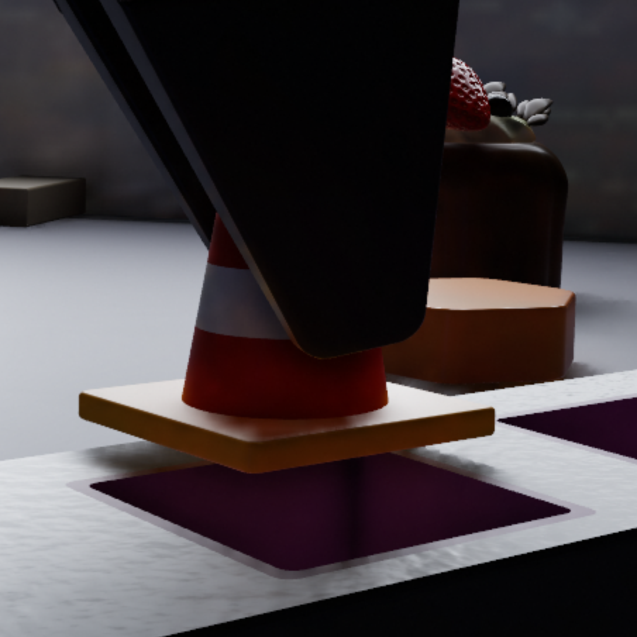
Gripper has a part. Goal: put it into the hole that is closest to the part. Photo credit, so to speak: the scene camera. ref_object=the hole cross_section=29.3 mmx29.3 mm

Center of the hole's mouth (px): [327, 497]
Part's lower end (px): [284, 426]
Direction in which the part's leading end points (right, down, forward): [-0.02, 1.00, 0.03]
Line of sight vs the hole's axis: 75°
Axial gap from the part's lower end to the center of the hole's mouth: 2 mm
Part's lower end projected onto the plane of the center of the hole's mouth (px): [284, 451]
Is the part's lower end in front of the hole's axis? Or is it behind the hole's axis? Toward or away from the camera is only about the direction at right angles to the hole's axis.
Behind
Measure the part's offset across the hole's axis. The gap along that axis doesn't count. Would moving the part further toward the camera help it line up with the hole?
Yes
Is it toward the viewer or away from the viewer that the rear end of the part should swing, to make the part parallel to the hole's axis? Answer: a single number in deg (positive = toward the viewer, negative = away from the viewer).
1
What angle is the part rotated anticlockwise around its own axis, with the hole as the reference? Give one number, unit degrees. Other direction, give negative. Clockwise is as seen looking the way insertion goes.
1
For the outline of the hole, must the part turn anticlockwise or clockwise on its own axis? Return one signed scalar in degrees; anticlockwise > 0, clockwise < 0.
-1
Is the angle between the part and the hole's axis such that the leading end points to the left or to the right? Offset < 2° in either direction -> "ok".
ok
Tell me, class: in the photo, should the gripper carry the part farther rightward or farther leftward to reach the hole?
It should carry it farther rightward.
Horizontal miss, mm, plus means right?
-4 mm
